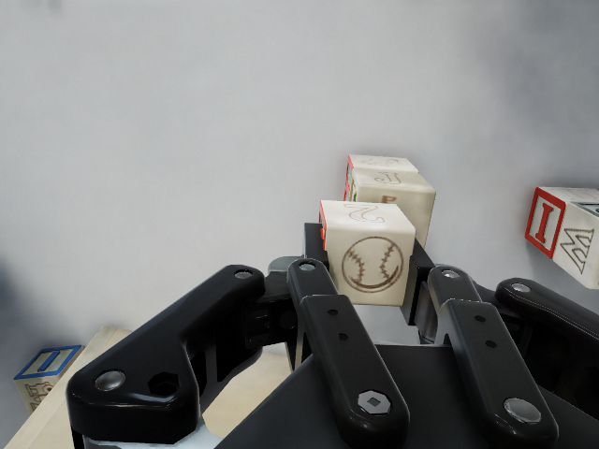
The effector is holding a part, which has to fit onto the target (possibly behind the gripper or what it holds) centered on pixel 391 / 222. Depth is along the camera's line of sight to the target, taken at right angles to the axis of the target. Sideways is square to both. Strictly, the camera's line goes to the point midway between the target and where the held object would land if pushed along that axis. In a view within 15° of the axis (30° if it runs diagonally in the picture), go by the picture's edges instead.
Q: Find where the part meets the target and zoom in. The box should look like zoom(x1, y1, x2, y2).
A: zoom(230, 100, 470, 340)
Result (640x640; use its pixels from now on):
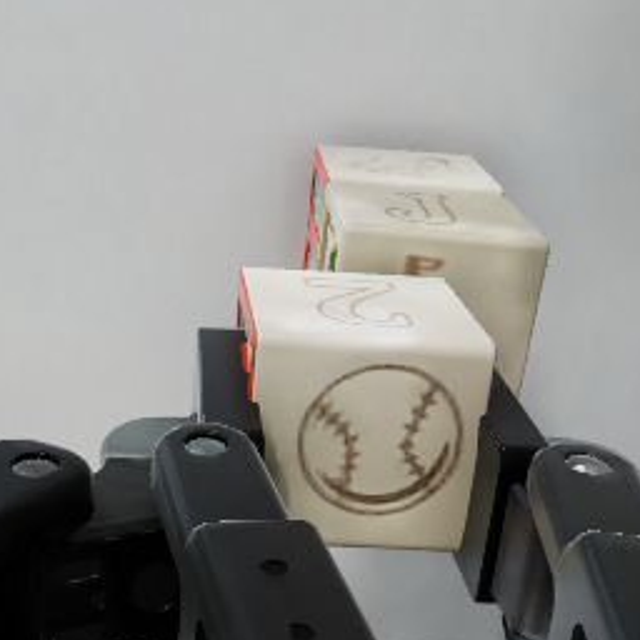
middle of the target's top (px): [431, 327]
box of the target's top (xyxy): [317, 223, 553, 425]
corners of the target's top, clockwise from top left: [342, 223], [553, 242], [515, 425], [317, 407]
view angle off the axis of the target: 23°
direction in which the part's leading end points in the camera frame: [-0.02, -0.34, 0.94]
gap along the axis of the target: 2.5 mm
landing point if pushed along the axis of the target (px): [329, 357]
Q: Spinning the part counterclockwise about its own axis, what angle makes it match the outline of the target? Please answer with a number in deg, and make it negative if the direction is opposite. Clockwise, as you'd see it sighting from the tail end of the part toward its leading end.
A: -1
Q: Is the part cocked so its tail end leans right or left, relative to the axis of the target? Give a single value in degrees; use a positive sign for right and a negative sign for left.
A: +3
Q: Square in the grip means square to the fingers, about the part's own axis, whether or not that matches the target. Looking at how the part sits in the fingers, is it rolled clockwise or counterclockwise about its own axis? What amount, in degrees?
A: 0°
